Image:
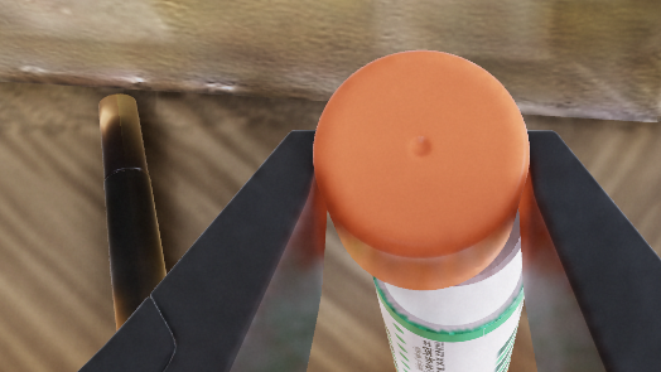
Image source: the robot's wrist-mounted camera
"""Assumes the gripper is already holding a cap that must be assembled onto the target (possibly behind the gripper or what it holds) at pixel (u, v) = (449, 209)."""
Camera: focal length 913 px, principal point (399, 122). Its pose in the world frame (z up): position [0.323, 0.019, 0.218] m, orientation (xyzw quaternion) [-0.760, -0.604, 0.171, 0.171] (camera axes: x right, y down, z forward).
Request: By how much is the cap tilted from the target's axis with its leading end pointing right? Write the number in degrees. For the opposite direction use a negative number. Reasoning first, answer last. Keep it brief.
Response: Leading end at (423, 198)
20 mm back along its center line: (421, 154)
If it were straight, that would be at (418, 132)
The difference has a component of 1.5 px right
At about 8.36 px/mm, that's 1.5 / 8.36 = 0.2 mm
Its back end leans asin(0.2 / 20) = 1° that way, so its leading end points left
So: -1
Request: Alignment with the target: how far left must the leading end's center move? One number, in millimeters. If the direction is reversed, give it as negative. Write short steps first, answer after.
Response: Leading end at (423, 198), target at (449, 209)
Gap along the axis ≈ 3.0 mm
Pushed straight on, it lands at (424, 206)
Its miss has a component of 25.3 px left
Scale that way ≈ 7.03 px/mm
Offset = 25.3 / 7.03 = 3.6 mm
So: -3.6
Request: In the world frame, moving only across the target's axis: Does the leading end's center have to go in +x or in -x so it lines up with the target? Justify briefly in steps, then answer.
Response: Move right ≈ 3.6 mm, along [0.19, 0.98, 0.00]
Move away from the camera ≈ -0.5 mm, along [-0.98, 0.19, 0.00]
x: 3.6 × 0.19 + -0.5 × -0.98 = 1.2 mm
So: +x
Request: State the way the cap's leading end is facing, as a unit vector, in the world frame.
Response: [-0.14, 0.02, -0.99]
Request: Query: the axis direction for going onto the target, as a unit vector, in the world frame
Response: [0.00, 0.00, -1.00]
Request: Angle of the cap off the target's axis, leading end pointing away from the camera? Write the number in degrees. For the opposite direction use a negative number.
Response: 8
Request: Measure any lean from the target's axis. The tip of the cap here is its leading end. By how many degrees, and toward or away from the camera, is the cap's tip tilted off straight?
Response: 8 degrees, away from the camera.
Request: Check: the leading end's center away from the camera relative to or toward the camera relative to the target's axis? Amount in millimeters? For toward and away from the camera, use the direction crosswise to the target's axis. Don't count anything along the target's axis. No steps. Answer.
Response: 0.5 mm away
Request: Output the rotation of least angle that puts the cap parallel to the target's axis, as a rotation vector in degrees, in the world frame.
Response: [-1, -8, 0]
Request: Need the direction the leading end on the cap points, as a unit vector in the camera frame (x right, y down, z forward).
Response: [0.04, 0.34, 0.94]
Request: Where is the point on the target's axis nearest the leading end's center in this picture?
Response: (449, 200)
